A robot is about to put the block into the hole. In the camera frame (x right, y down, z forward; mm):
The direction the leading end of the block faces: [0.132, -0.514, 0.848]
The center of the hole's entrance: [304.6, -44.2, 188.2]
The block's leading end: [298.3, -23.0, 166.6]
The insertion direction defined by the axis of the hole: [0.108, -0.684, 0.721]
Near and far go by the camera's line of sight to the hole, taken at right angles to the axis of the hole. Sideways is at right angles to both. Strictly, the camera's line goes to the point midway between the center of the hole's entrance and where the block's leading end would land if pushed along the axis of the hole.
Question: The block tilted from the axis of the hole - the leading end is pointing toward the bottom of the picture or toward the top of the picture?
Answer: down
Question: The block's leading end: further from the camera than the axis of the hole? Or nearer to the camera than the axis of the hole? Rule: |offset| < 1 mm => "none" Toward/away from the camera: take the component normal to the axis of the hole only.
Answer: nearer
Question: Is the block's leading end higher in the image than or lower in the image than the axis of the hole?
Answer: lower
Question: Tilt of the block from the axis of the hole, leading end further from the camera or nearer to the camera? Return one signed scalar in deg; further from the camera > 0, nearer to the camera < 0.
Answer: 5
